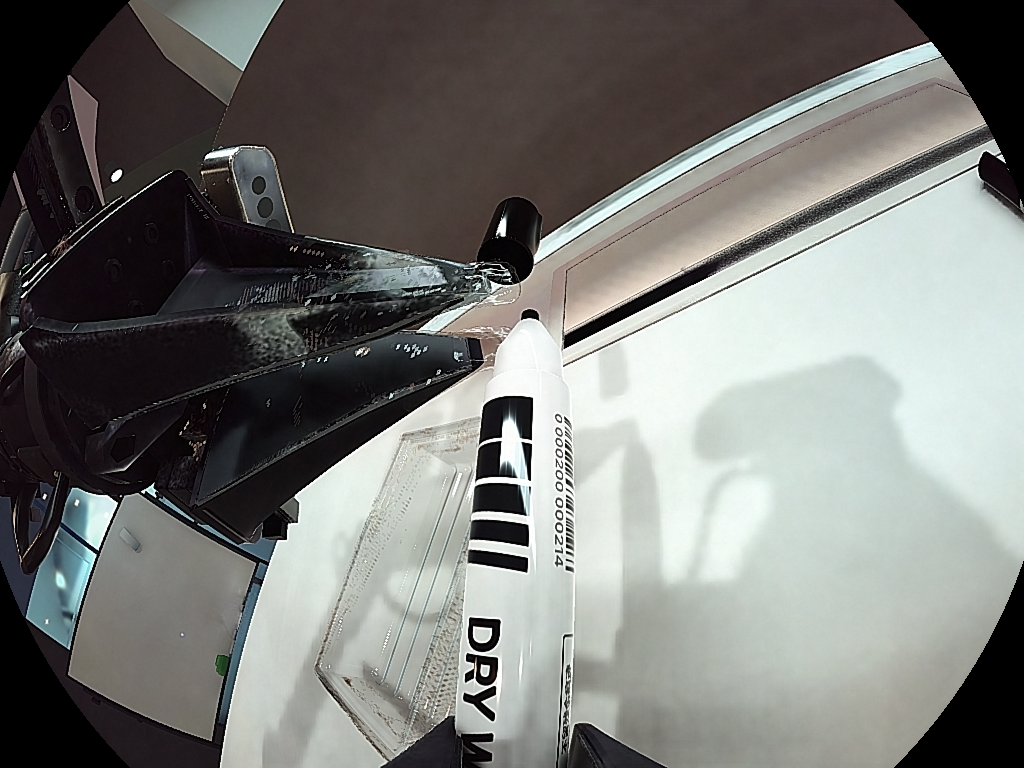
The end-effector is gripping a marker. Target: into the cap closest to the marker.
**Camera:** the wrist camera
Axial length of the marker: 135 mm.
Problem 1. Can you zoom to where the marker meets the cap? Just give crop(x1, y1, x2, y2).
crop(430, 210, 670, 450)
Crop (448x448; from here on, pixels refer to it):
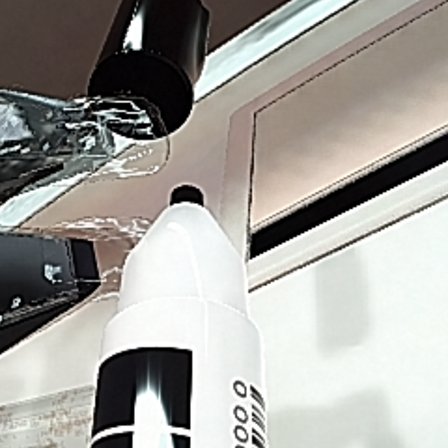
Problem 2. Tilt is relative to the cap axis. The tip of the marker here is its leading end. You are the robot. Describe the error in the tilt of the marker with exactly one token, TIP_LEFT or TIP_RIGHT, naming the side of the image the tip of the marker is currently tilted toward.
TIP_LEFT
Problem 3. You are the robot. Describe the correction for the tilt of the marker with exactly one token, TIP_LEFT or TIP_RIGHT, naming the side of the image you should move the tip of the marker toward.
TIP_RIGHT
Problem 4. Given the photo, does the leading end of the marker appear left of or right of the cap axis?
Right
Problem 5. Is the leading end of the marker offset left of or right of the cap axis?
Right
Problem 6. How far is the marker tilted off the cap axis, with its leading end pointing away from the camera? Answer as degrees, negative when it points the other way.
-4.5
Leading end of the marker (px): (187, 186)
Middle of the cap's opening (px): (140, 96)
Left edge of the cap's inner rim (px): (92, 89)
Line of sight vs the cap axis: 30.4 degrees
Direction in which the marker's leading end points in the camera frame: [0.05, -0.80, 0.60]
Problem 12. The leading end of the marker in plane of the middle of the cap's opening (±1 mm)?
No
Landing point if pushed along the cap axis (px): (197, 102)
